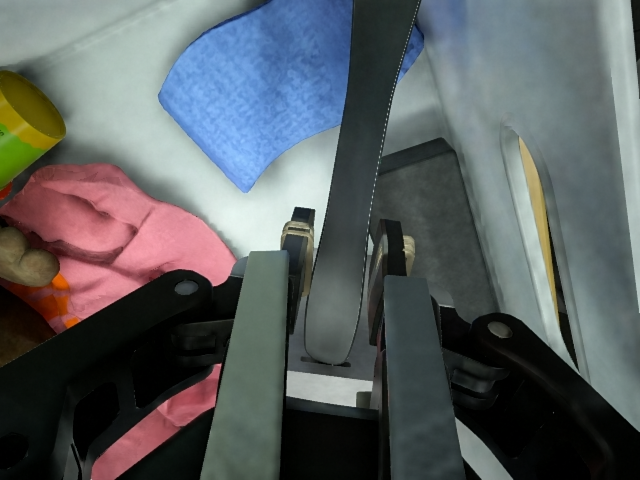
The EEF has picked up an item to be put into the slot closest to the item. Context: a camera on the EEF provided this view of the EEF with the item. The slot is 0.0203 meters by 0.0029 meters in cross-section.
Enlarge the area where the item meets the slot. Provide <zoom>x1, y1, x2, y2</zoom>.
<zoom>200, 190, 430, 420</zoom>
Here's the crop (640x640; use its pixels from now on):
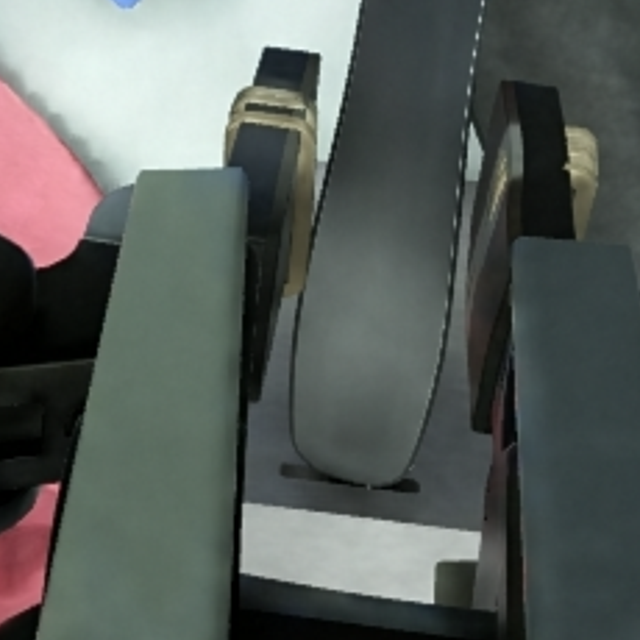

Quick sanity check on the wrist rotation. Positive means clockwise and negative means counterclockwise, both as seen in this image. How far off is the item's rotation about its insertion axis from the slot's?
12°
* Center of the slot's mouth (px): x=349, y=478
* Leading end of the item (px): x=345, y=477
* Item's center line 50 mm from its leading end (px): x=398, y=171
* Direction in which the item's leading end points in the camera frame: [-0.12, 0.88, 0.46]
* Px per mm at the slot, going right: 7.0
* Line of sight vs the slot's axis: 49 degrees
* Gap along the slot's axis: 1.4 mm
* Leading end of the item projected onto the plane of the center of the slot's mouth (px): x=344, y=485
